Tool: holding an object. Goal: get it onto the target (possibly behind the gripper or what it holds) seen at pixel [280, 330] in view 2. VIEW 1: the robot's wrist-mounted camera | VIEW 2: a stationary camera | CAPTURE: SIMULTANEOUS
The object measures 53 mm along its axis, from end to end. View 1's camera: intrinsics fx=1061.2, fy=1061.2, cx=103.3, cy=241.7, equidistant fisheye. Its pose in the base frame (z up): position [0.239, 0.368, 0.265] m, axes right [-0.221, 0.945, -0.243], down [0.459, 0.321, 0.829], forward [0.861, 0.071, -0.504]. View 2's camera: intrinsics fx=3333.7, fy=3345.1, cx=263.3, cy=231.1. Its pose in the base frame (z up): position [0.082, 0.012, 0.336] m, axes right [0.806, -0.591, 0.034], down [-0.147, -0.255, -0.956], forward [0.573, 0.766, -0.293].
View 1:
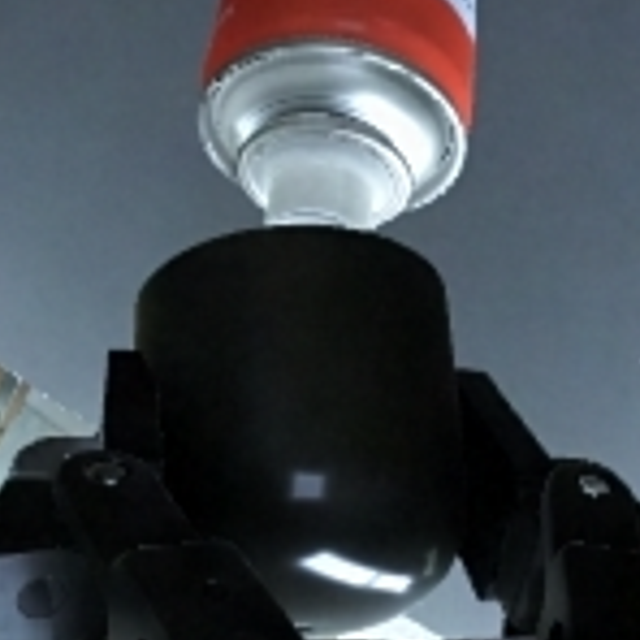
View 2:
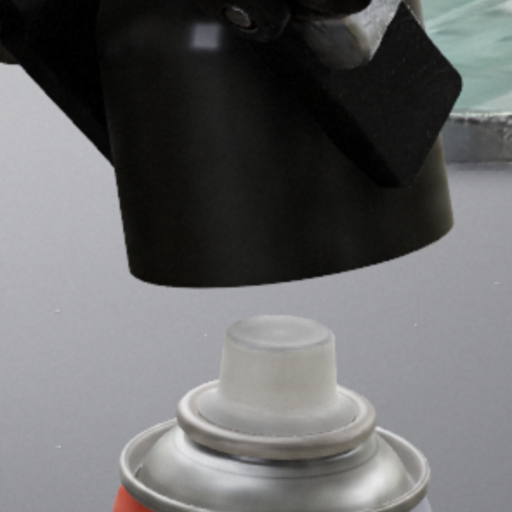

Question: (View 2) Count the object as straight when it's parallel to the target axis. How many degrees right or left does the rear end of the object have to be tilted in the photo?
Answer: 10.4° right.

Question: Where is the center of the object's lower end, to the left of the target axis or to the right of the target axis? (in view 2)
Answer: Right

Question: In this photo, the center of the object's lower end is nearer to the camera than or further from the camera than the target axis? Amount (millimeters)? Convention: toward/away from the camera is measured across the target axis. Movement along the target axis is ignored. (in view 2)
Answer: Nearer, 1.0 mm

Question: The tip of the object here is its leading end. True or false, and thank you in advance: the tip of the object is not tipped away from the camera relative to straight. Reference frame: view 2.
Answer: True
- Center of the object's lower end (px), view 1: [291, 313]
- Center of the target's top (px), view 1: [313, 242]
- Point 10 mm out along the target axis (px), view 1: [305, 291]
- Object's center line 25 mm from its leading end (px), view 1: [296, 451]
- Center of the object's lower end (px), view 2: [291, 245]
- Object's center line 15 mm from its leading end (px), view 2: [277, 153]
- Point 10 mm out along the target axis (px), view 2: [282, 270]
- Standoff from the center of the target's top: 14.6 mm
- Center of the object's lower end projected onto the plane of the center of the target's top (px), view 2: [288, 332]
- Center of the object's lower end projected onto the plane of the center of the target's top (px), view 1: [304, 240]
